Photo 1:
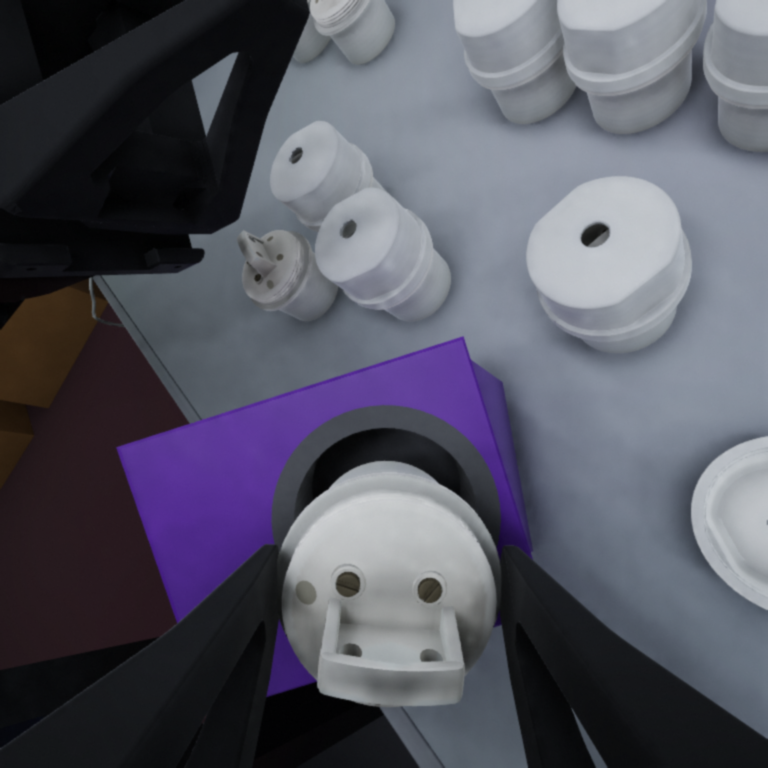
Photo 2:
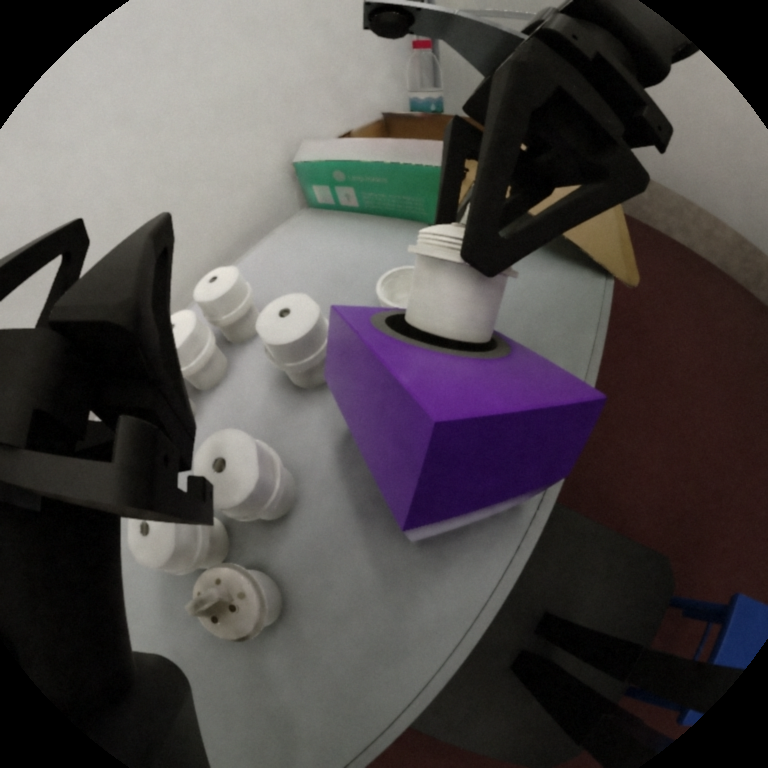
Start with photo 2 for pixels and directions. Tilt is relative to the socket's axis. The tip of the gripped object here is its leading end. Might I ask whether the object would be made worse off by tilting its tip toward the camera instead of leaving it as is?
Yes
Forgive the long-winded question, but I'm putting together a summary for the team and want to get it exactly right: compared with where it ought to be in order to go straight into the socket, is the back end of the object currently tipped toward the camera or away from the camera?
Away
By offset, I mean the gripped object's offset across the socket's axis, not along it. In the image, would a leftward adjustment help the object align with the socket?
Yes
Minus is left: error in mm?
2.5 mm
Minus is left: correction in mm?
-2.5 mm
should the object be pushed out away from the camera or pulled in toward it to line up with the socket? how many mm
pulled in toward the camera, 0.8 mm
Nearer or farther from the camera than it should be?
farther
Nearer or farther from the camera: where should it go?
nearer
